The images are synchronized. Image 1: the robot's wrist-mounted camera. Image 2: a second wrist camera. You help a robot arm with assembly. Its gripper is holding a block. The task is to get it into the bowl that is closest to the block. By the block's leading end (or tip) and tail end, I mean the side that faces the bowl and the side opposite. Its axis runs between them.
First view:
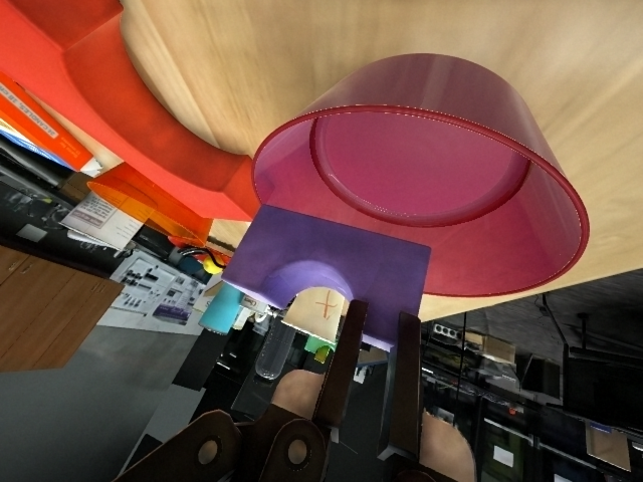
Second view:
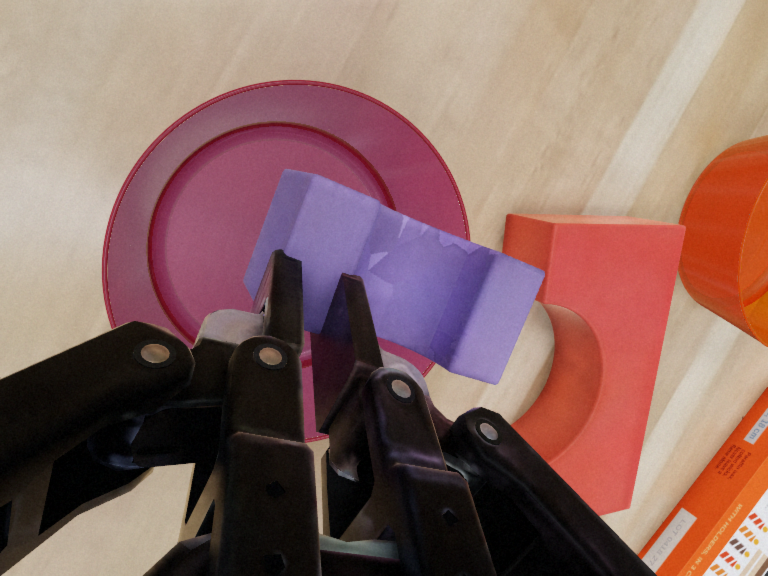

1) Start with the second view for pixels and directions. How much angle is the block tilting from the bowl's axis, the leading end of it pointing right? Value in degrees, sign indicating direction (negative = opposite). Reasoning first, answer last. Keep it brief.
Leading end at (369, 264)
30 mm back along its center line: (405, 285)
If it were straight, that would be at (406, 286)
The difference has a component of 1.4 px left
At about 3.26 px/mm, that's 1.4 / 3.26 = 0.4 mm
Its tail end leans asin(0.4 / 30) = 1° that way, so its leading end points right
Answer: +1
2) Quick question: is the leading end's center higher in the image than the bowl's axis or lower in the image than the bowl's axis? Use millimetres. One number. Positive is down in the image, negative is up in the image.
-2.7
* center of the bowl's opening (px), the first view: (378, 240)
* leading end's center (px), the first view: (341, 241)
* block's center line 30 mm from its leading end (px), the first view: (319, 299)
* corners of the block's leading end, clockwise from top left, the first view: (261, 201), (433, 245), (412, 276), (283, 238)
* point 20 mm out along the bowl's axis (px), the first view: (365, 282)
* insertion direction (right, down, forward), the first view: [0.37, -0.85, 0.38]
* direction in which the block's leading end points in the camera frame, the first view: [0.35, -0.85, 0.38]
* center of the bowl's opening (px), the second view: (309, 277)
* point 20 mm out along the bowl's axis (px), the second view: (326, 293)
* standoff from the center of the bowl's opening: 0.8 mm
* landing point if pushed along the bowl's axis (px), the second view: (369, 264)
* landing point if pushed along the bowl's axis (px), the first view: (341, 239)
